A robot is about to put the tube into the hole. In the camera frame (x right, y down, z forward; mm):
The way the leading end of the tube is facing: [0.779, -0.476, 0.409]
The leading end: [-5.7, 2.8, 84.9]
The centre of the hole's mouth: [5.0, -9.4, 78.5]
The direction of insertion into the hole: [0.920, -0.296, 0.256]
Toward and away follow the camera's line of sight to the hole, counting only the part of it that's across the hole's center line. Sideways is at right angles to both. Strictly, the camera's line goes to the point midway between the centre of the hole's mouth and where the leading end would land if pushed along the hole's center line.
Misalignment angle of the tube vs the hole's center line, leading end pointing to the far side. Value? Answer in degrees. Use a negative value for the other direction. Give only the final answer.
10

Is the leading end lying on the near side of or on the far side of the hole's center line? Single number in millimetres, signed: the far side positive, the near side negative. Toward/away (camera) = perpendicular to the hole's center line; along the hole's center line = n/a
9.4

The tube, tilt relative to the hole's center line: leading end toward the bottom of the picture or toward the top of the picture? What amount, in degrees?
12 degrees up

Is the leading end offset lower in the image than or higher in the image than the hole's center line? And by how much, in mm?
8.8 mm lower
